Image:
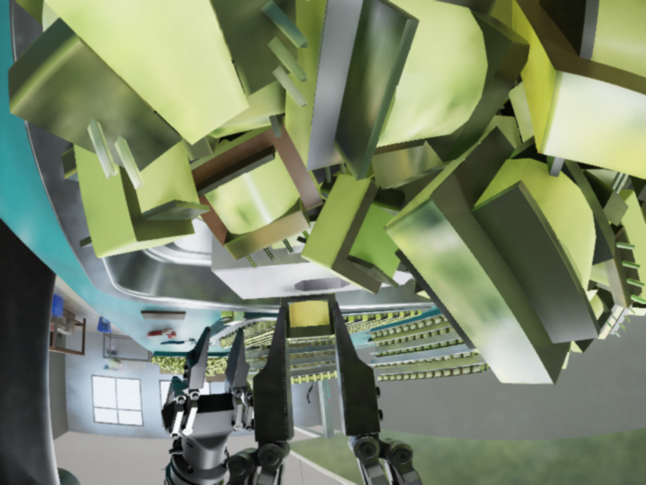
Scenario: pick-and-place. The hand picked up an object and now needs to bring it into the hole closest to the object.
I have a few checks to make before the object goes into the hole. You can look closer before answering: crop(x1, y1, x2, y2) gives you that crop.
crop(240, 250, 400, 410)
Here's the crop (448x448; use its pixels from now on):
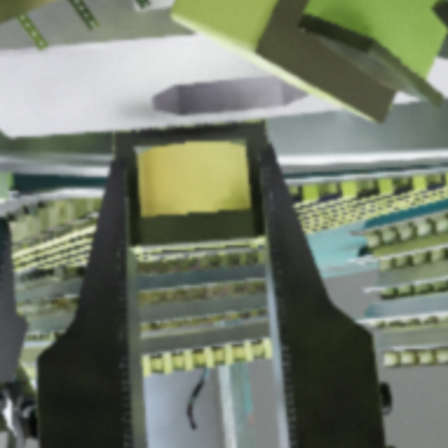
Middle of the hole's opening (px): (232, 96)
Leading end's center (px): (190, 131)
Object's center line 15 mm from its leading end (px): (197, 223)
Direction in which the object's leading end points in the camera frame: [-0.09, -0.91, 0.40]
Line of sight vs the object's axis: 77°
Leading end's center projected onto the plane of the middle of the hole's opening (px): (188, 108)
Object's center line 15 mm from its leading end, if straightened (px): (198, 223)

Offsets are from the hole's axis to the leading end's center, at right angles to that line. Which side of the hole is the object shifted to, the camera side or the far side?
The far side, 4.9 mm.

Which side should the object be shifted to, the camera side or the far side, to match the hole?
The camera side, 4.9 mm.
